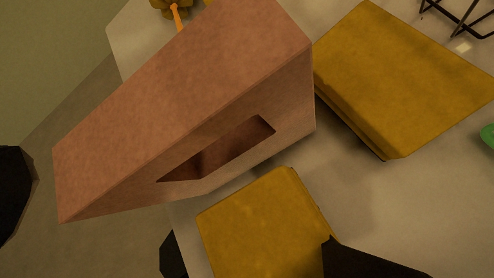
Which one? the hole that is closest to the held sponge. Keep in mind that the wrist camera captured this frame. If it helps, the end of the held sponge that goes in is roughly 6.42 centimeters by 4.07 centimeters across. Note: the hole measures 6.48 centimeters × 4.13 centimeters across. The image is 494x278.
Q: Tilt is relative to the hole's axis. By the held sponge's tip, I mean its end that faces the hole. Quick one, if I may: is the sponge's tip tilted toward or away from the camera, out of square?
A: Away

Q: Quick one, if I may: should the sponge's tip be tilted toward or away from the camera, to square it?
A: Toward

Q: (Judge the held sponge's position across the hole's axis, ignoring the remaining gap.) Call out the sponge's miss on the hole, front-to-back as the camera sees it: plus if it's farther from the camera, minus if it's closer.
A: +23.2 mm

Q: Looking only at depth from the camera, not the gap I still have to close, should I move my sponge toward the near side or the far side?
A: Toward the near side.

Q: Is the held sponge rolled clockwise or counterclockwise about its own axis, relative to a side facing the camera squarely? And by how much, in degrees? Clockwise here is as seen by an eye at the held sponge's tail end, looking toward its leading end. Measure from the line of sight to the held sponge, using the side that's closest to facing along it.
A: Counterclockwise, 21°
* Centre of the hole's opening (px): [221, 154]
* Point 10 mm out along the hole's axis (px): [228, 170]
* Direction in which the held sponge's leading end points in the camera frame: [-0.44, -0.81, 0.38]
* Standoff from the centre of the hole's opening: 22.1 mm
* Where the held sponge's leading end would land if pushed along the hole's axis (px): [233, 160]
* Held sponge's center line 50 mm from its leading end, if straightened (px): [286, 270]
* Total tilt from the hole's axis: 3°
